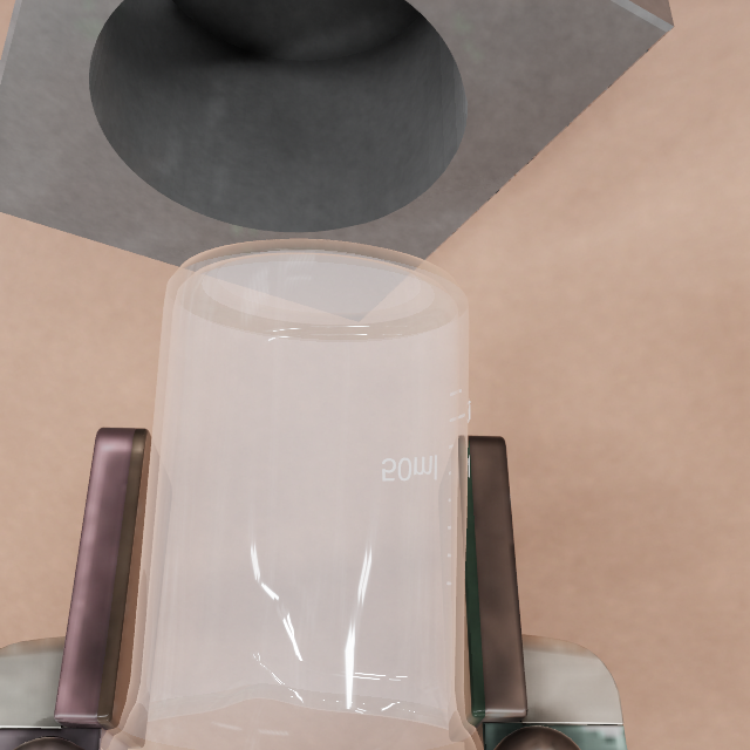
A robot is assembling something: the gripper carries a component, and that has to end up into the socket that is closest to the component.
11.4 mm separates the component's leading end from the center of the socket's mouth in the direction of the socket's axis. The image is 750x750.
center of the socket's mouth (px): (281, 118)
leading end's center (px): (320, 282)
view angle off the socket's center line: 46 deg
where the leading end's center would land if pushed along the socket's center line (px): (322, 220)
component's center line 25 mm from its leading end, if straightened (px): (312, 438)
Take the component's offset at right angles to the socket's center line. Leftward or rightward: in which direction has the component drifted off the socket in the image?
Rightward
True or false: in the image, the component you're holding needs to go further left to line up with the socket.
True
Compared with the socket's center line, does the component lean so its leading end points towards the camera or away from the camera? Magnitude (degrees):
17 deg towards
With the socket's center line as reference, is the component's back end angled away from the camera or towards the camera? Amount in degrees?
17 deg away
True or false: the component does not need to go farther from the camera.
True
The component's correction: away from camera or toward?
Toward the camera.
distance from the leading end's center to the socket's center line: 21.5 mm
